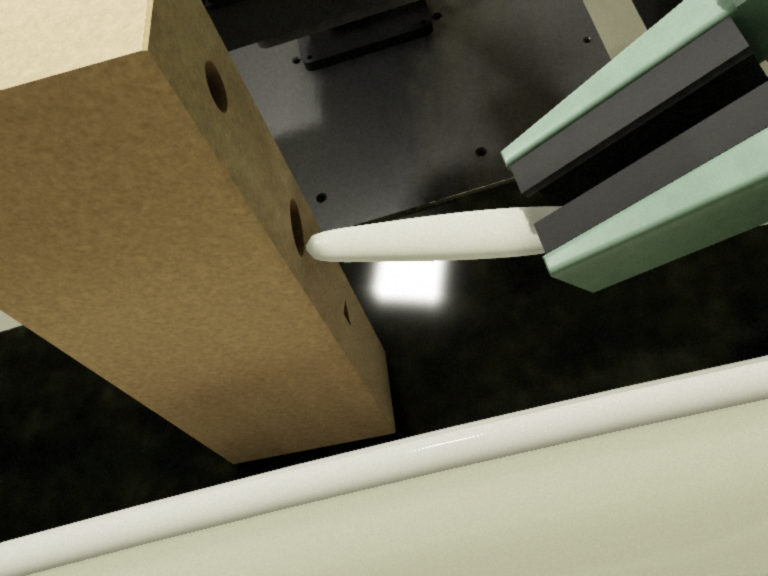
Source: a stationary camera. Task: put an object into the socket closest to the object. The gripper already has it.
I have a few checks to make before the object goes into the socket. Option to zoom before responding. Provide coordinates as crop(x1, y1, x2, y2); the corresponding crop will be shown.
crop(240, 100, 540, 400)
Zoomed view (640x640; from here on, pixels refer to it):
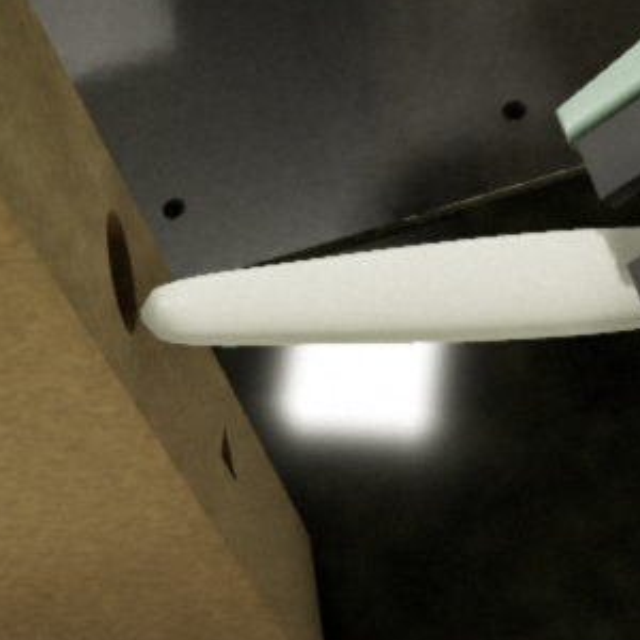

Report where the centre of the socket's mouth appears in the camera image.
(121, 270)

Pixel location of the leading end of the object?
(140, 315)

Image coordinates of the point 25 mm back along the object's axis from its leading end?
(377, 297)

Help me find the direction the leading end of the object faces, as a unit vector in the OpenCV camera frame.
[-0.98, 0.09, -0.18]

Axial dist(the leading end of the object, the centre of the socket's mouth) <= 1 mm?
Yes

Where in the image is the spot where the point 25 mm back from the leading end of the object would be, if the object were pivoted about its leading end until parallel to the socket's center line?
(379, 260)

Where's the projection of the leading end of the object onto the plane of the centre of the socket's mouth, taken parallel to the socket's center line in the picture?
(131, 317)

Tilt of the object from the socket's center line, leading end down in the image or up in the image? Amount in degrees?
9° up

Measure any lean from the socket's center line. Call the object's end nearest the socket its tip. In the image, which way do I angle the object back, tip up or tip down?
Tip down

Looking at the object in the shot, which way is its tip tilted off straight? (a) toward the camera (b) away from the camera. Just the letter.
a

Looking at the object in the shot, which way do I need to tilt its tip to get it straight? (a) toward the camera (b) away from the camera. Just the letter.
b
